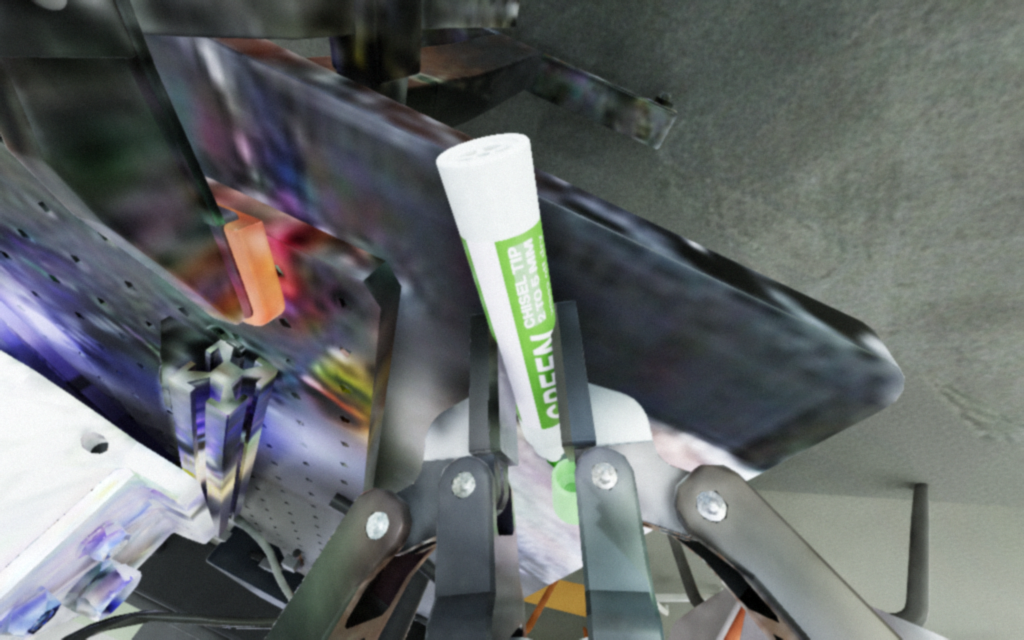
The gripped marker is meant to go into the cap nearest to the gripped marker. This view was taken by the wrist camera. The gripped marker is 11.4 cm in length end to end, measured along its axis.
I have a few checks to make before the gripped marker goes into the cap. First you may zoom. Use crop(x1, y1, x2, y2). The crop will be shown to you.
crop(470, 390, 610, 530)
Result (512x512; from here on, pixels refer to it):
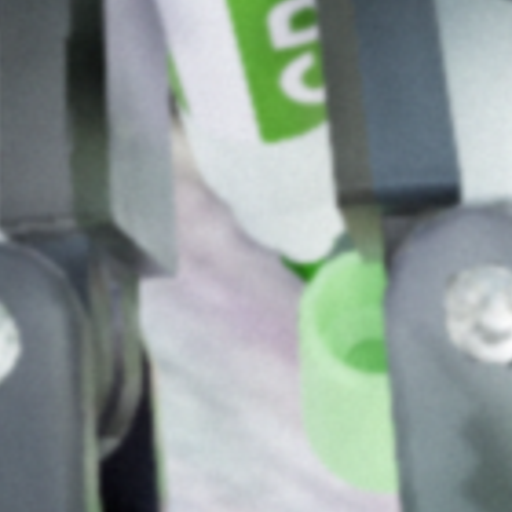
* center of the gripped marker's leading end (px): (306, 262)
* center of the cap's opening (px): (374, 316)
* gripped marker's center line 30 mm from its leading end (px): (265, 88)
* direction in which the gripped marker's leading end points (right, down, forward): [0.20, 0.76, 0.61]
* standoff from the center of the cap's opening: 15 mm
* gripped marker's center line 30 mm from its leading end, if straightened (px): (290, 78)
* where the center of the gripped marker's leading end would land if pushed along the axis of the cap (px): (314, 340)

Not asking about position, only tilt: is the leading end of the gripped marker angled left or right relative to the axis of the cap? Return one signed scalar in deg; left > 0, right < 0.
-4

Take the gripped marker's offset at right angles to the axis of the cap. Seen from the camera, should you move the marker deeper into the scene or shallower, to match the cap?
Deeper

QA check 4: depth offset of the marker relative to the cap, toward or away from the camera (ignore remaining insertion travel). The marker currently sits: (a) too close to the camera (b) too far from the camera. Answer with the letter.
a

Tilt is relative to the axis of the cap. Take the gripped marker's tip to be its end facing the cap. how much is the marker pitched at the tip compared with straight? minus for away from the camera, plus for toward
-2°

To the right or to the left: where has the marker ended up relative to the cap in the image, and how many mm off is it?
To the left, 7 mm

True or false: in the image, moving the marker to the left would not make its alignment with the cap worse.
False
